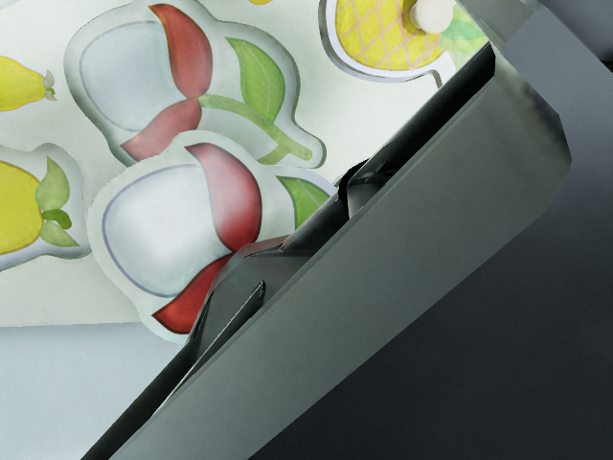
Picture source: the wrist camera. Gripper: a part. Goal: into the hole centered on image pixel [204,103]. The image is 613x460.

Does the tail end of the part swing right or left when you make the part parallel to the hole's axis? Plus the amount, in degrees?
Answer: 0°

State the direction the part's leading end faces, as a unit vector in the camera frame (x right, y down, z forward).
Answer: [-0.36, -0.09, 0.93]

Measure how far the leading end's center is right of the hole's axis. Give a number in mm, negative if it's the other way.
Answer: 1.5

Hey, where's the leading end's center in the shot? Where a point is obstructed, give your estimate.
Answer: (246, 257)

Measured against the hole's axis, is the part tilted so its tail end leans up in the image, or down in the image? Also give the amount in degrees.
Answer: up, 5°

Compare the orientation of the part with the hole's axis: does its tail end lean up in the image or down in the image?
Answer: up

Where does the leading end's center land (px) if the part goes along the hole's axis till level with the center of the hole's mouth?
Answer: (212, 232)

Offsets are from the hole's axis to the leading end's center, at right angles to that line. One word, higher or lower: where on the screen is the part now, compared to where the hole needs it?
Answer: lower

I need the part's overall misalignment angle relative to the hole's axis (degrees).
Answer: 5°
